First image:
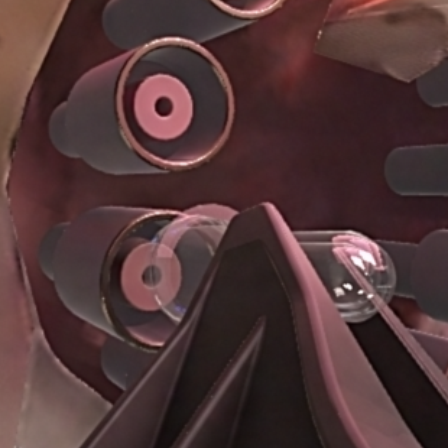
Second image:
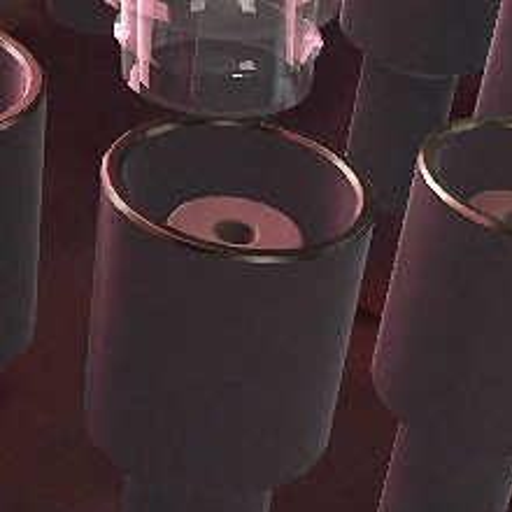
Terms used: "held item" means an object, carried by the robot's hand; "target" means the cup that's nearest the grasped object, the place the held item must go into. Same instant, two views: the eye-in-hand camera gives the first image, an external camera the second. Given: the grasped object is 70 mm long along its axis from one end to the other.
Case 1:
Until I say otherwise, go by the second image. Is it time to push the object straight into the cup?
Not yet. Swing the object's tail end 5° to the right, pivoting on its leading end. Shift the object 5.3 mm to the right. Then guide it straight in.
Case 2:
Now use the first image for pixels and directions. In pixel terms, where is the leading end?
(187, 269)
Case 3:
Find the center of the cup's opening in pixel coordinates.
(165, 280)
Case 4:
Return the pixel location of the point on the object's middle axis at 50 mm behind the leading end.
(310, 274)
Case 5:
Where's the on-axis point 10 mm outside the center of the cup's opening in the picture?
(182, 285)
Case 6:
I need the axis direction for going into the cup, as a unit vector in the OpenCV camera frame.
[-0.42, 0.11, 0.90]
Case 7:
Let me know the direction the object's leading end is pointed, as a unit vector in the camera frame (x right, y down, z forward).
[-0.42, 0.20, 0.89]
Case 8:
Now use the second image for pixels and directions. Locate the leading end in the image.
(218, 74)
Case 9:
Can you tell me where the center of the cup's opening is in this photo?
(243, 180)
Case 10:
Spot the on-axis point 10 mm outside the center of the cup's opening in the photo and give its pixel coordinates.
(252, 120)
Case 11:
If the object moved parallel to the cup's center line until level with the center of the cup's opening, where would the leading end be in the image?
(205, 177)
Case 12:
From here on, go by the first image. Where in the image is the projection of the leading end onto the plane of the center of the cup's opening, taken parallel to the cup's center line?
(159, 262)
